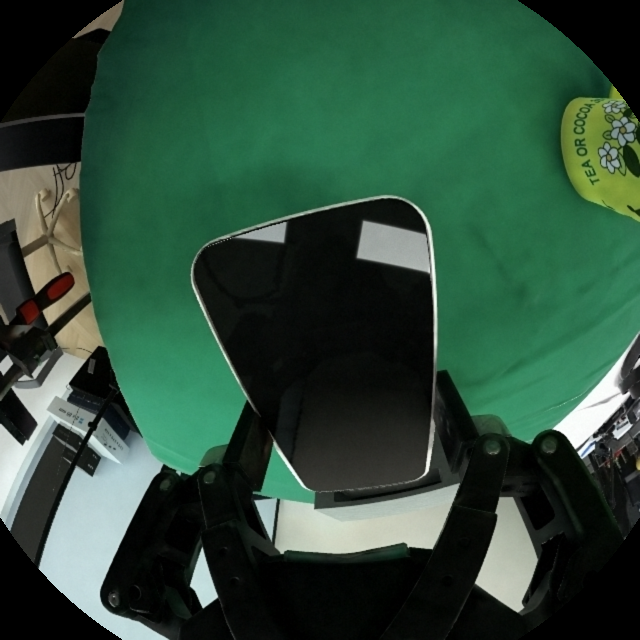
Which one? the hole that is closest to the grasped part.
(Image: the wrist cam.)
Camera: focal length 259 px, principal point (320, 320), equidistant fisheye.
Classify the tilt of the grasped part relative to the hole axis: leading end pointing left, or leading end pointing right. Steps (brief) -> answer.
Leading end at (366, 482)
50 mm back along its center line: (355, 439)
If it were straight, that would be at (335, 452)
The difference has a component of 20.2 px right
At about 2.06 px/mm, that's 20.2 / 2.06 = 9.8 mm
Its back end leans asin(9.8 / 50) = 11° that way, so its leading end points left
So: Left

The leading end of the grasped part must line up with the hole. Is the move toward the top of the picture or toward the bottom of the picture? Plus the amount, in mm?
Up, 1.0 mm

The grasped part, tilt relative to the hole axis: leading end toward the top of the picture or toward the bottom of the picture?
Down

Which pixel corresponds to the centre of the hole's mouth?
(386, 487)

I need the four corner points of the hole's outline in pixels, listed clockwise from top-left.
(334, 487), (439, 465), (443, 482), (333, 502)

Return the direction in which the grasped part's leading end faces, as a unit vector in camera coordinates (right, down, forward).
[0.23, 0.86, 0.45]

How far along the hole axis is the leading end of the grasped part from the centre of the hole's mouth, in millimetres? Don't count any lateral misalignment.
21.8 mm

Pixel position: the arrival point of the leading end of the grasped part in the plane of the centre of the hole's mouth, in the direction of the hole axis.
(375, 491)

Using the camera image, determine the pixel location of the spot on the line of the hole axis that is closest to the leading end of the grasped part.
(378, 478)
